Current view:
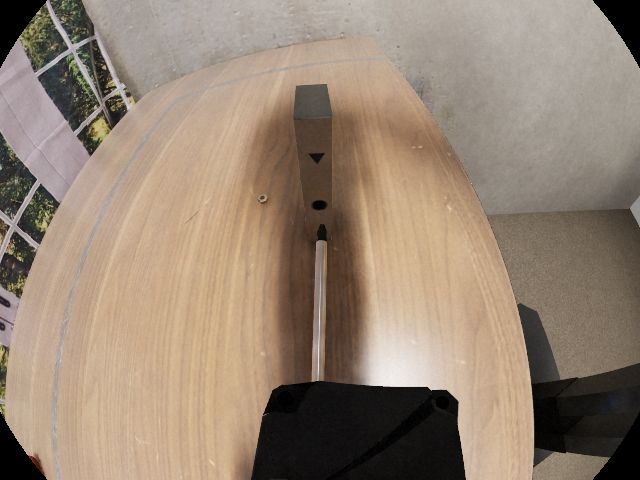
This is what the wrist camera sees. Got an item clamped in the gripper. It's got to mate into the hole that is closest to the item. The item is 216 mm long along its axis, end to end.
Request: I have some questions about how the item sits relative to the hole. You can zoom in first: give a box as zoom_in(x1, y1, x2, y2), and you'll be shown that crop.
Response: zoom_in(240, 170, 360, 290)
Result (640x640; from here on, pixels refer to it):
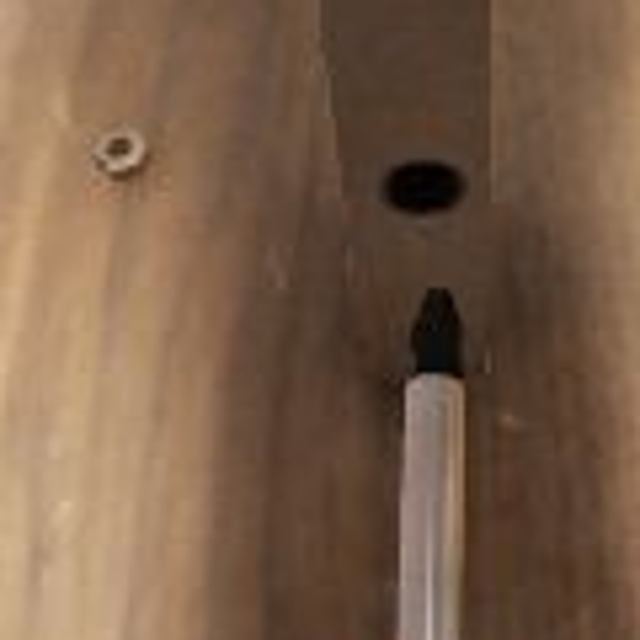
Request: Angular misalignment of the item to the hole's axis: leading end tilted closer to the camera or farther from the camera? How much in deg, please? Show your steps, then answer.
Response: If it were straight, the item would be seen about 54° from end-on
It's seen about 62° from end-on
Its rear end leans 62 - 54 = 8° farther from the camera, so its leading end points closer to the camera
=> 8 degrees closer
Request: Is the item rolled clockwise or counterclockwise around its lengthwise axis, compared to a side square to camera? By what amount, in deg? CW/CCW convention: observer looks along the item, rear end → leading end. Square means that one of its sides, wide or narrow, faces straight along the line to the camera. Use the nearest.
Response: Hard to tell from this view: probably between 34 degrees clockwise and 4 degrees counterclockwise. I'd look again from closer, or from another side.
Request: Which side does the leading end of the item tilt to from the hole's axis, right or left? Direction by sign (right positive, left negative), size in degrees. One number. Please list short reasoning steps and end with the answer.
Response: Leading end at (437, 292)
30 mm back along its center line: (429, 564)
If it were straight, that would be at (453, 549)
The difference has a component of 24.4 px left
At about 10.38 px/mm, that's 24.4 / 10.38 = 2.4 mm
Its rear end leans asin(2.4 / 30) = 5° that way, so its leading end points right
=> 5
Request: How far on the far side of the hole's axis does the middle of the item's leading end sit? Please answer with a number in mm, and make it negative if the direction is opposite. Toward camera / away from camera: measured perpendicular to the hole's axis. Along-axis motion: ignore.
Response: -6.1
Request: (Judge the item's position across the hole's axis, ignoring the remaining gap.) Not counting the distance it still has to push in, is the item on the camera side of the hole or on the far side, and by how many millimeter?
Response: On the camera side, 6.1 mm.
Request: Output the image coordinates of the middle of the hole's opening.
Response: (423, 188)
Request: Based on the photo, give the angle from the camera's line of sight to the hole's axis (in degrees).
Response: 50
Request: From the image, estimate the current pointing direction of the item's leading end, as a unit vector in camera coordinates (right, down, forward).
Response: [0.03, -0.91, 0.41]
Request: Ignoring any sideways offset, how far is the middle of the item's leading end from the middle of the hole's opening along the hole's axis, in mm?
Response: 19.8 mm
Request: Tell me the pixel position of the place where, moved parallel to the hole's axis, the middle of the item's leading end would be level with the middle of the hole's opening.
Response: (429, 153)
